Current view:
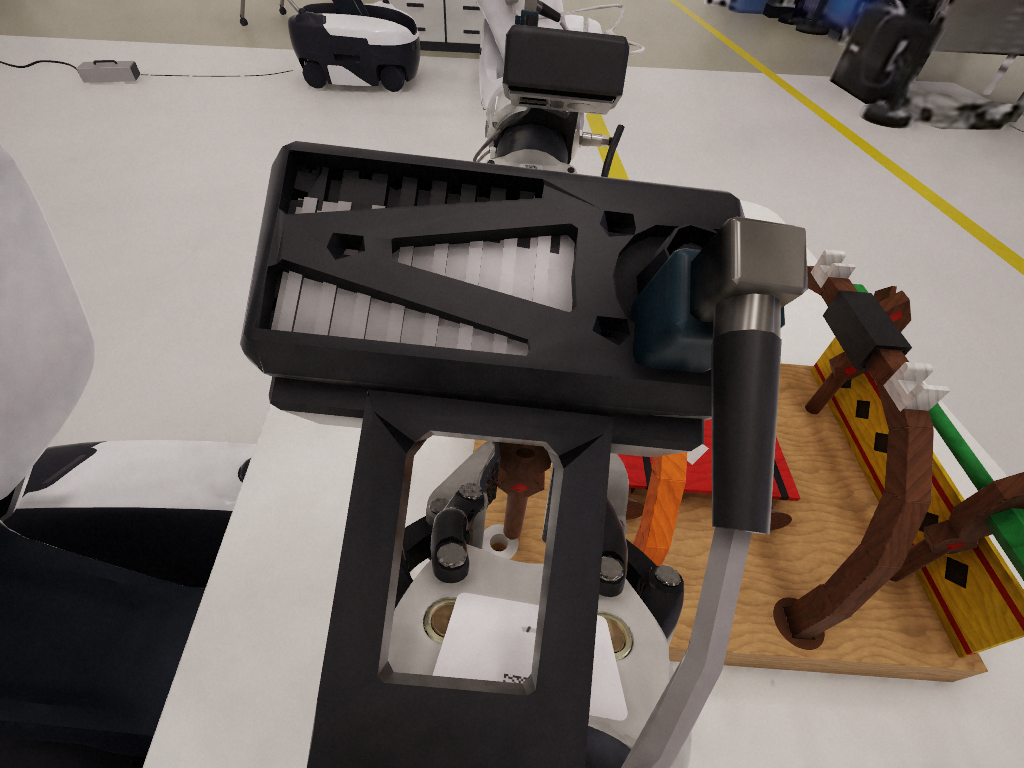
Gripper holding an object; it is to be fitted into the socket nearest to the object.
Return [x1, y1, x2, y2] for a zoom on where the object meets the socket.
[470, 480, 570, 580]
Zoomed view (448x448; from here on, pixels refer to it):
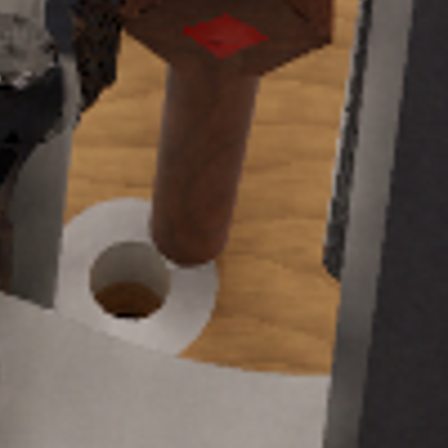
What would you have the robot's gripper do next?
Tilt the object's upper end 5° away from the camera, pivoting on its lower end. Move the object 7 mm left and 5 mm toward the camera. Then guide it straight in.
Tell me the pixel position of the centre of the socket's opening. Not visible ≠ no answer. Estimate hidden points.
[130, 280]
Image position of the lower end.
[187, 237]
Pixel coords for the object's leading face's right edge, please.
[222, 241]
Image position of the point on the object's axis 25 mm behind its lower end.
[199, 166]
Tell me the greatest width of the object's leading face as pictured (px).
70
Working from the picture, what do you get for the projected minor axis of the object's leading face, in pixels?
67
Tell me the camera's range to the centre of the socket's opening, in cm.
31.2 cm
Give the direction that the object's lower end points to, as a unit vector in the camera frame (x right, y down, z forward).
[-0.06, 0.61, 0.79]
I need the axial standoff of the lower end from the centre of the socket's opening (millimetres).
6
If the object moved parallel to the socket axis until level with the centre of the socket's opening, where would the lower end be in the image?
[185, 255]
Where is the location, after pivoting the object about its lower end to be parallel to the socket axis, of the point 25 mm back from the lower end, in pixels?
[199, 149]
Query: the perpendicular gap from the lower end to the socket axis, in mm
8
